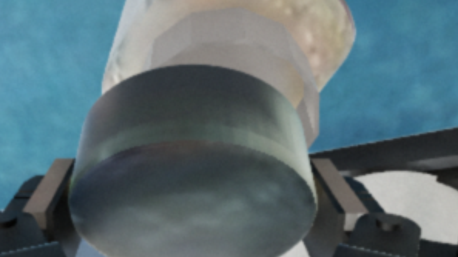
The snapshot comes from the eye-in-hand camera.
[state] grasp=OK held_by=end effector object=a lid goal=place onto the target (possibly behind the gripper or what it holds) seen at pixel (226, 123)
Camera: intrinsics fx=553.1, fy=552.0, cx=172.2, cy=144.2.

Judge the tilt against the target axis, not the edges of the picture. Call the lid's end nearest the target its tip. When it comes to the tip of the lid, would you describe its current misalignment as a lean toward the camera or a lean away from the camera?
Toward
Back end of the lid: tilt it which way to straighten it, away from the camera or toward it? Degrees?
Toward the camera, 12°
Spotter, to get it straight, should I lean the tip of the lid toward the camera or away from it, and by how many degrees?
Away from the camera, 12°
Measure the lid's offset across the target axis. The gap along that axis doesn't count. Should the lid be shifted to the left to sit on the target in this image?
No
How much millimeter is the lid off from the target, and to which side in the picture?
10 mm to the left
